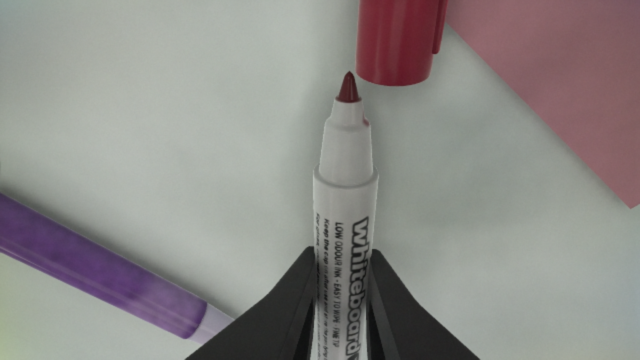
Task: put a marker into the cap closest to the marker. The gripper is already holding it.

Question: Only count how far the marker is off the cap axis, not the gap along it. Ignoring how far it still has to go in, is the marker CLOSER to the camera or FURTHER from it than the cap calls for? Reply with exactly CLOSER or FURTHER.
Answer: FURTHER

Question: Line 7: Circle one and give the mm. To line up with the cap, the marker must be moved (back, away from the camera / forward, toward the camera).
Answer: Forward, toward the camera, 1.1 mm

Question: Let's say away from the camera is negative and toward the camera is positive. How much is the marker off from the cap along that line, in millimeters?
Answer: -1.1 mm

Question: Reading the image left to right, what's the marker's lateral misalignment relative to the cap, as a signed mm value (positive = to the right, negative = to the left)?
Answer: -8.9 mm

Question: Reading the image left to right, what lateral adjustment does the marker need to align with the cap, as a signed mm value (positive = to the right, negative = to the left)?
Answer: +8.9 mm

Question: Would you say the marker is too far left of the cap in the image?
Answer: Yes

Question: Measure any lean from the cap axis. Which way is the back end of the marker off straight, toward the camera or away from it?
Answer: Toward the camera, by 5.8°.
